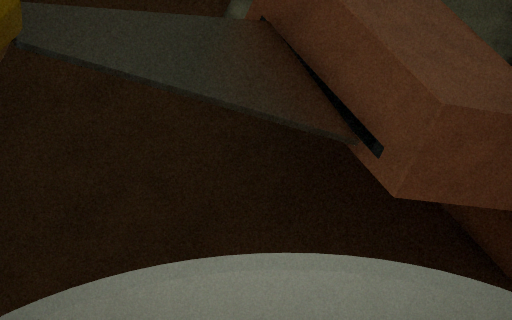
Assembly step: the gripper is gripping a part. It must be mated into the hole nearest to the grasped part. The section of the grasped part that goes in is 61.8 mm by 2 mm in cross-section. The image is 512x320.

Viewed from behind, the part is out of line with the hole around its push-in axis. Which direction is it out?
Clockwise
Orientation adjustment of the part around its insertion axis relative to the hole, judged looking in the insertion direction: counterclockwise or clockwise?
counterclockwise
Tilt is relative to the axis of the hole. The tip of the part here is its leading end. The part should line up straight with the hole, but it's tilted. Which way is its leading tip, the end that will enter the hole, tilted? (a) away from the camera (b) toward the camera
b
